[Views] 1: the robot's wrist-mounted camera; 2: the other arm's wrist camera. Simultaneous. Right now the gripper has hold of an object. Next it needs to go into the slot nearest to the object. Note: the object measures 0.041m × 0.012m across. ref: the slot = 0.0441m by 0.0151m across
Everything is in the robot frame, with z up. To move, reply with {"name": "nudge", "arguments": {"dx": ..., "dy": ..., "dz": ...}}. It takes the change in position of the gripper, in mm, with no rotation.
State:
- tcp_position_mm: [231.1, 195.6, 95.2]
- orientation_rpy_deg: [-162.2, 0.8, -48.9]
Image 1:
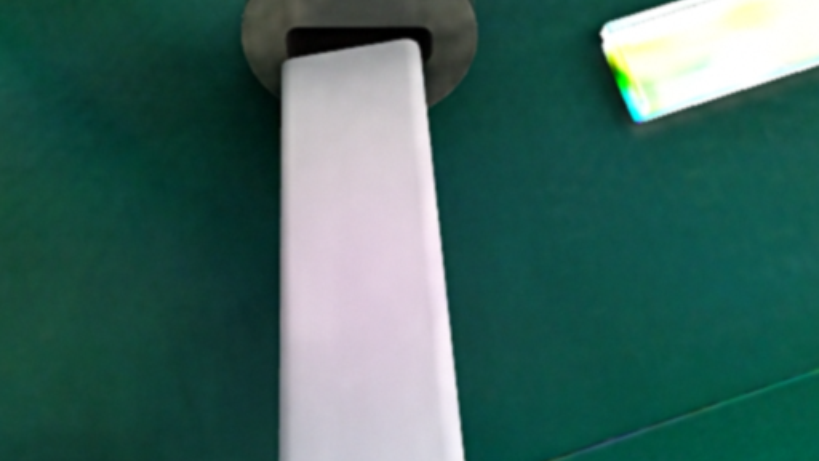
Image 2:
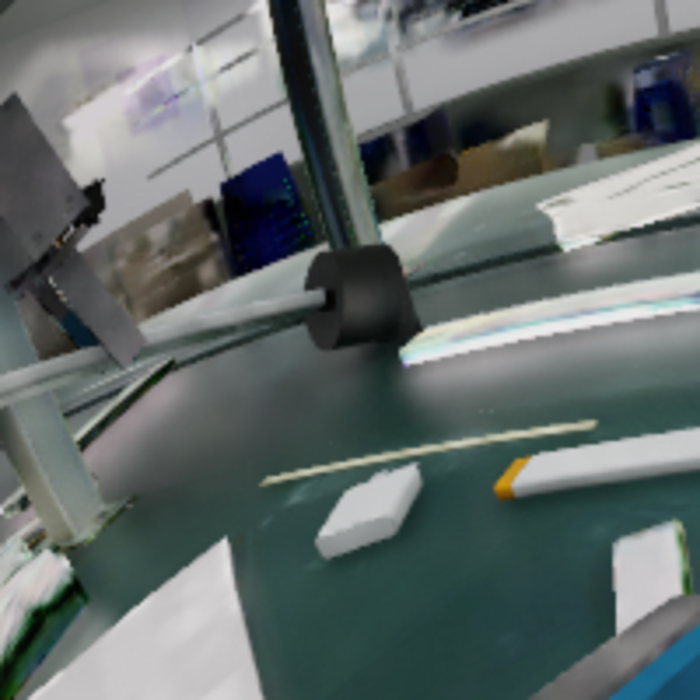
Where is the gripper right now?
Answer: [231.1, 195.6, 95.2]
